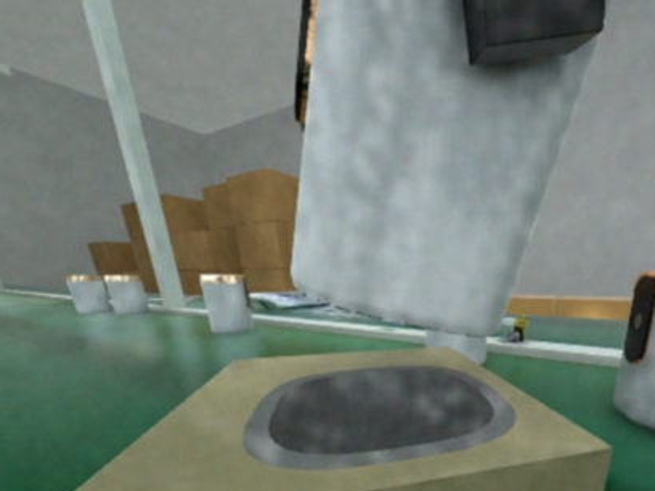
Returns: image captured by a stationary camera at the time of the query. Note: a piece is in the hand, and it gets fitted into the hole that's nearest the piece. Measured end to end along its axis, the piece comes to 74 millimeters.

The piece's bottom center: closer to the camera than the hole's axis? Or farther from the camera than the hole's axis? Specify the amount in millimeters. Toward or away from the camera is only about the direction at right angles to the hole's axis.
farther, 9.7 mm
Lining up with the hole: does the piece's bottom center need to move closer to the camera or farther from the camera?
closer
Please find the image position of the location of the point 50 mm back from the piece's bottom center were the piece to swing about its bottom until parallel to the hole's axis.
(385, 54)
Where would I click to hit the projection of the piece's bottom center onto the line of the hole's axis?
(377, 307)
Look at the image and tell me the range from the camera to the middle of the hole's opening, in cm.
8.0 cm
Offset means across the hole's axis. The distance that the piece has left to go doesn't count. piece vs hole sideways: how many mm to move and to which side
4.2 mm, left
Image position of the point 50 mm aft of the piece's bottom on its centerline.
(449, 58)
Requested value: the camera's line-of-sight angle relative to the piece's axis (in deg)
82°
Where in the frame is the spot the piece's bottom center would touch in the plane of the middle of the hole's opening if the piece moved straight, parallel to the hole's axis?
(398, 385)
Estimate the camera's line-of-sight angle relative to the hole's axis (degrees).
69°
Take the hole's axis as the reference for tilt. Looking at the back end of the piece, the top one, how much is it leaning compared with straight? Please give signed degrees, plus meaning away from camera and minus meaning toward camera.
-5°
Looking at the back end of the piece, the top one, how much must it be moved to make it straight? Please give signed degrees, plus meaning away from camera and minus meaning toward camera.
+5°
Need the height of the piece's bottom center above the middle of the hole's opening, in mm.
22.1 mm
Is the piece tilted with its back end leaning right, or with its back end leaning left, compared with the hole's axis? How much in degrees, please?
right, 15°
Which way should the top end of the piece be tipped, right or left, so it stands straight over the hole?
It should be tipped left.
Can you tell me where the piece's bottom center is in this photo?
(395, 304)
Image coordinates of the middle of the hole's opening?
(383, 398)
